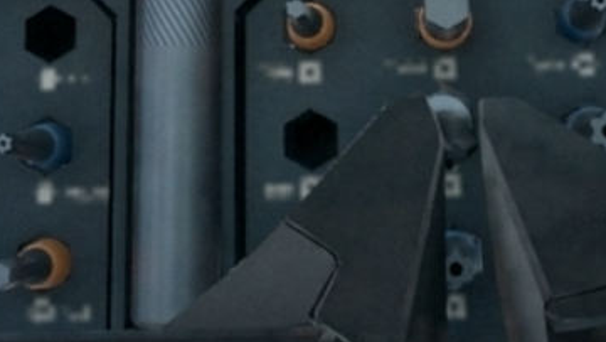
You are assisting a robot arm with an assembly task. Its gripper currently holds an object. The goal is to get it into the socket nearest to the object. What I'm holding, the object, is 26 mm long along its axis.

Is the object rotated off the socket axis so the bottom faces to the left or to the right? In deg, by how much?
3.5° left

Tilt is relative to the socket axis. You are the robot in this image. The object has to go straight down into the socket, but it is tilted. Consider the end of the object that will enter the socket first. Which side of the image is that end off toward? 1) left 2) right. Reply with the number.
1

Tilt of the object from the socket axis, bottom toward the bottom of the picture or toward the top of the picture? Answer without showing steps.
Up

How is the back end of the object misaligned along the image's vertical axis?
Tilted down

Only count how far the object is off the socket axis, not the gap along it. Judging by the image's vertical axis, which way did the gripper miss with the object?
Up

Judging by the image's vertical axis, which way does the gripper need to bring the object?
Down

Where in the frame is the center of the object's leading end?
[436, 109]

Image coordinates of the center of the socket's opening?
[449, 136]

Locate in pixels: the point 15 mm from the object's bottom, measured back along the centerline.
[446, 132]

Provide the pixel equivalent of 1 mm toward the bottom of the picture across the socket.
7.8

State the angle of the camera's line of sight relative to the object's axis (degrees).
9.8

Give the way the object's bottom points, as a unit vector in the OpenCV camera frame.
[0.02, -0.04, 1.00]
